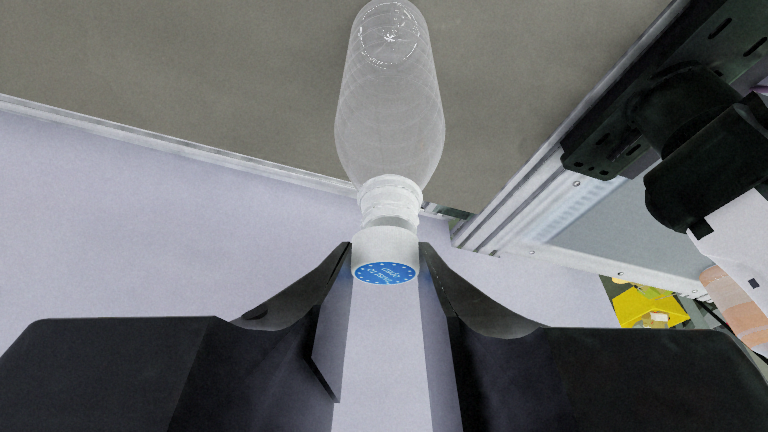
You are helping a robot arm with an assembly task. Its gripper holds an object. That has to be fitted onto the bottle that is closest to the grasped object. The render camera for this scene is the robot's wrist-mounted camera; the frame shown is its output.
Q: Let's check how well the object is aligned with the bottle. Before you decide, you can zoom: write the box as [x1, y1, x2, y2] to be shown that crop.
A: [340, 190, 450, 300]
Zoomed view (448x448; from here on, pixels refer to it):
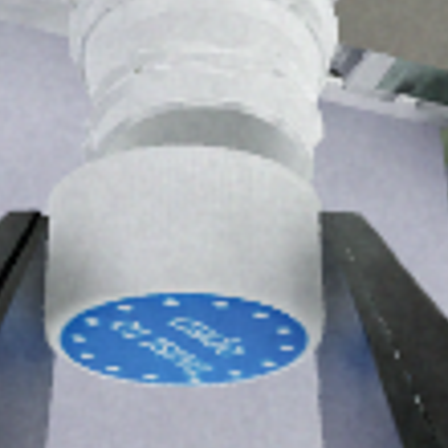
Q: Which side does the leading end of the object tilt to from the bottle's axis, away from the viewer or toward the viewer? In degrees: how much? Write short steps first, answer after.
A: If it were straight, the object would be seen about 55° from end-on
It's seen about 63° from end-on
Its back end leans 63 - 55 = 8° away from the viewer, so its leading end points toward the viewer
Answer: toward, 8°
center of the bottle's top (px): (202, 171)
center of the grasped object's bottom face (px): (184, 211)
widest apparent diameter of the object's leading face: 273 px
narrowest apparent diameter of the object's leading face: 123 px
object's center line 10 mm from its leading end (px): (183, 294)
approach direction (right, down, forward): [0.01, -0.77, 0.63]
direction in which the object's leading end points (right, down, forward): [0.01, -0.85, 0.52]
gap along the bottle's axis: 3.6 mm
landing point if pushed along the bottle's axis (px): (184, 185)
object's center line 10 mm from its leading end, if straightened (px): (182, 288)
